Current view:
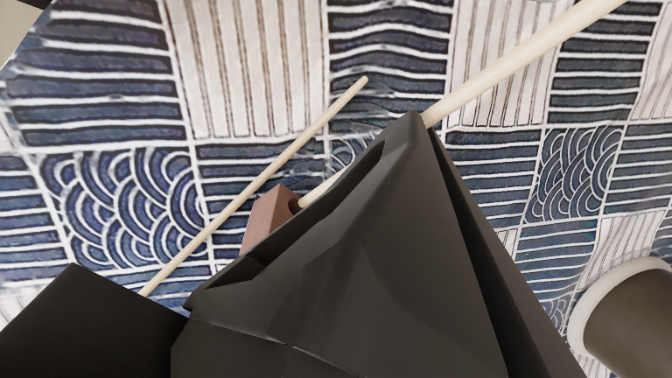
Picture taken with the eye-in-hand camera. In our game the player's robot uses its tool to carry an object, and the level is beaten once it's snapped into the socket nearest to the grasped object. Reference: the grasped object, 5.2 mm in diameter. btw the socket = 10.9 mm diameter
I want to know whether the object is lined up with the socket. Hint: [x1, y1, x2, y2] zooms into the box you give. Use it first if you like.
[250, 160, 350, 260]
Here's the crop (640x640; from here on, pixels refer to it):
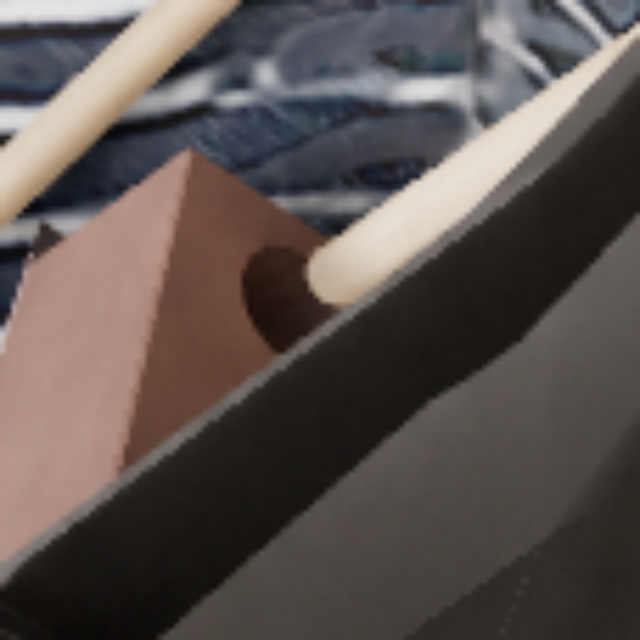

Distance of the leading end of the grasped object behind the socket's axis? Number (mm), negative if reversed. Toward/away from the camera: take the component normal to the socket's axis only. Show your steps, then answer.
Leading end at (332, 278), socket at (293, 305)
Gap along the axis ≈ 1.8 mm
Pushed straight in, it lands at (318, 287)
Its miss has a component of 30.3 px away from the viewer
Scale that way ≈ 7.81 px/mm
Offset = 30.3 / 7.81 = 3.9 mm
=> 3.9

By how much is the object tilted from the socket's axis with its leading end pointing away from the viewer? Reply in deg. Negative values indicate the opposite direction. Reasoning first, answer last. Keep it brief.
If it were straight, the object would be seen about 51° from end-on
It's seen about 35° from end-on
Its back end leans 51 - 35 = 16° toward the viewer, so its leading end points away from the viewer
=> 16

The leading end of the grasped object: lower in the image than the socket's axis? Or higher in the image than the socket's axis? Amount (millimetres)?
0.1 mm higher

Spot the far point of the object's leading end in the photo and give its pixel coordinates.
(353, 264)

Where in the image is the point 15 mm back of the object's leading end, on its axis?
(425, 215)

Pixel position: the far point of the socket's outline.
(329, 282)

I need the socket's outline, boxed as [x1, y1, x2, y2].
[241, 245, 343, 366]

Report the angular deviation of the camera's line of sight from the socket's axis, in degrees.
50

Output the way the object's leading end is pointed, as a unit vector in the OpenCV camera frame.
[-0.57, 0.36, 0.74]
